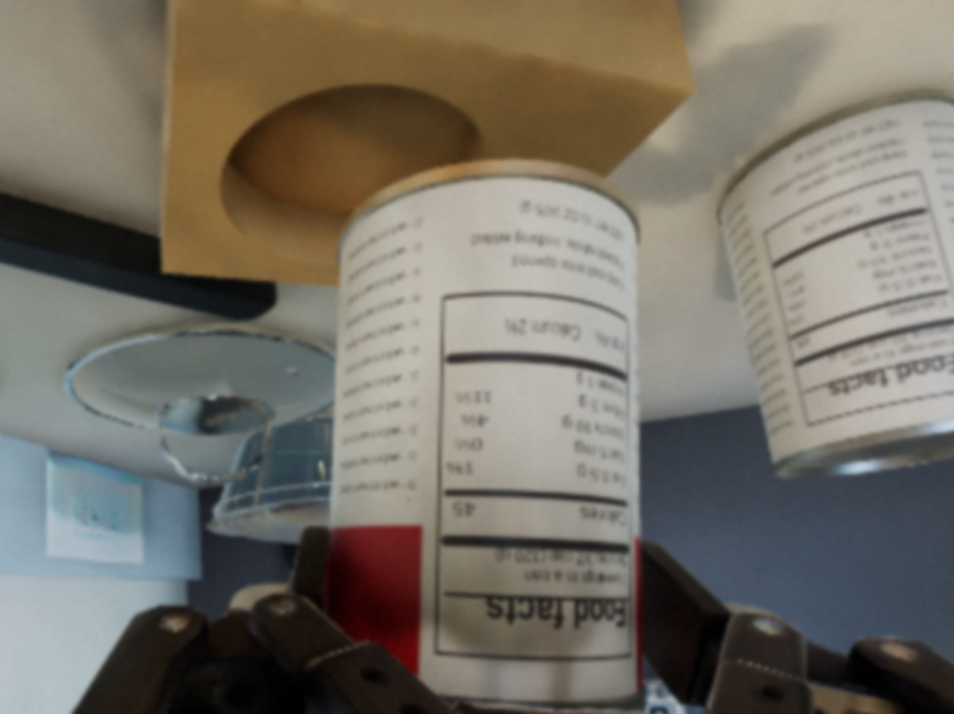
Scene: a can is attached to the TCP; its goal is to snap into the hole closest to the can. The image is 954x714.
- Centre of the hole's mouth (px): (354, 193)
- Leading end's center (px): (481, 251)
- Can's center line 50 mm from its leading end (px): (478, 436)
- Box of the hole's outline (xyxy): [220, 84, 488, 264]
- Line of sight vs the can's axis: 63°
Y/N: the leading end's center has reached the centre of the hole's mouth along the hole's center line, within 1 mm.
No
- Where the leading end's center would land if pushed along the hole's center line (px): (467, 154)
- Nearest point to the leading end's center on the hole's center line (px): (362, 284)
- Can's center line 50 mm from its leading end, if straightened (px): (505, 432)
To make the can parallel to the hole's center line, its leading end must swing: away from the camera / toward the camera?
Away
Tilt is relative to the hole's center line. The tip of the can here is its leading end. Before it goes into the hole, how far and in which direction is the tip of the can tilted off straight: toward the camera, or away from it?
3° toward the camera
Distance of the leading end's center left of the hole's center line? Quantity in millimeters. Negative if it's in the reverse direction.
-32.7
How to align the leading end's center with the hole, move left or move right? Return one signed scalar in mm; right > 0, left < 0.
-32.7
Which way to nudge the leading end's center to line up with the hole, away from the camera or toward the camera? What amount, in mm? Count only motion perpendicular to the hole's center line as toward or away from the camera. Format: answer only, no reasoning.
Away, 6.6 mm
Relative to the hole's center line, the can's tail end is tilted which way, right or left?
Left
